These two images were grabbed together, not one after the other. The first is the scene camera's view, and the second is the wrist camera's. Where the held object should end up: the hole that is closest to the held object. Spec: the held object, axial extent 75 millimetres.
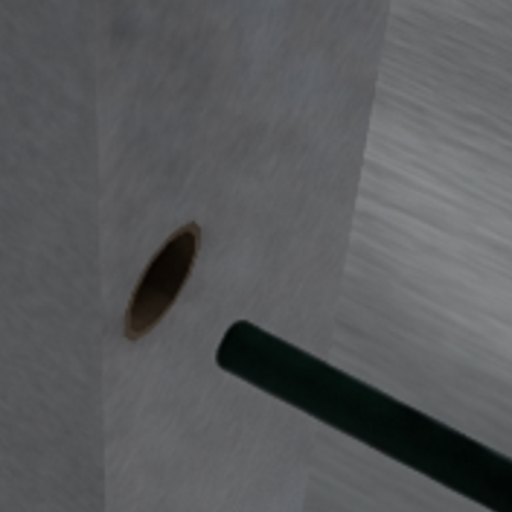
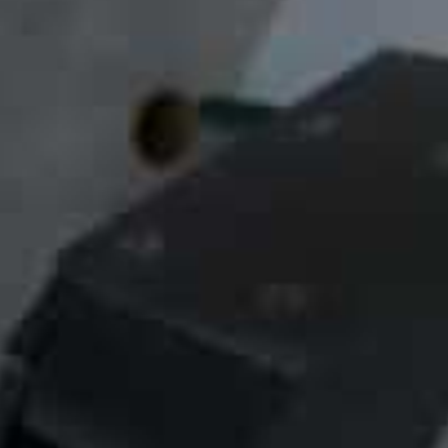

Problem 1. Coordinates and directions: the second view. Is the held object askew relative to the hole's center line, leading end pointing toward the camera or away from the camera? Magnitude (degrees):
1 degree away

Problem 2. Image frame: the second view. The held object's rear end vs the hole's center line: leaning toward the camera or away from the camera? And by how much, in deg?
1 degree toward

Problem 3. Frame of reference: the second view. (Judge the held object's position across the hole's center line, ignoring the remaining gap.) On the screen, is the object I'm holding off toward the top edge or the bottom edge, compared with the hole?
top

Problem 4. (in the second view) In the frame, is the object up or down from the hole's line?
It's up from the line in the frame.

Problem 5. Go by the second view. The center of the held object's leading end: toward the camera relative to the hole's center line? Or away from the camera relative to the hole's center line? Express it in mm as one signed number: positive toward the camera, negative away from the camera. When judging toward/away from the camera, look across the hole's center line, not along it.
-0.2

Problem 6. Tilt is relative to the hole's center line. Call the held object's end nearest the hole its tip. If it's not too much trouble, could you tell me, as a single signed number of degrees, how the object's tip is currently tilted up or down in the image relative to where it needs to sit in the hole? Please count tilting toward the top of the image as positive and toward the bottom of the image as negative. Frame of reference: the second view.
-4°

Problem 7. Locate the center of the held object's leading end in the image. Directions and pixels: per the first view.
[223, 339]

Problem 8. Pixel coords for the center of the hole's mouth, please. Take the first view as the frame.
[162, 281]

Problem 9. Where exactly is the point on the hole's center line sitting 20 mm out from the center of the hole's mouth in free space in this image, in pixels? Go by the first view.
[379, 401]

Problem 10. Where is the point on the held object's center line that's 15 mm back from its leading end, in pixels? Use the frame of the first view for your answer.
[384, 429]

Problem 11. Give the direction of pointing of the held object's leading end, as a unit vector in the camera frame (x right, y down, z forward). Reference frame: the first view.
[-0.87, -0.49, 0.11]

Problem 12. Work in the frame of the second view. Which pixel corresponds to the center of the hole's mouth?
[164, 129]

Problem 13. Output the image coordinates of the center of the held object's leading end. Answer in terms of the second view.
[205, 111]

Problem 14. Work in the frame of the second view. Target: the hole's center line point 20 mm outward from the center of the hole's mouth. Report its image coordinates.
[275, 171]

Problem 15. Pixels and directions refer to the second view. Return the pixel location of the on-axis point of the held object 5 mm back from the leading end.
[233, 117]

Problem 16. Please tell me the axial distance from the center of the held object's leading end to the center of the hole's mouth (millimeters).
5.7

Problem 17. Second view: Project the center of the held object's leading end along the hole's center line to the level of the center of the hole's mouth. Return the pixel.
[176, 100]

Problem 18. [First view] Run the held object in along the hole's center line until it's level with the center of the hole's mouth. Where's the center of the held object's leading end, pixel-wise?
[164, 306]

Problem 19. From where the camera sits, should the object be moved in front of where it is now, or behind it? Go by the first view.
in front

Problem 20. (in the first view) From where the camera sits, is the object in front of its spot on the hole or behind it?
behind
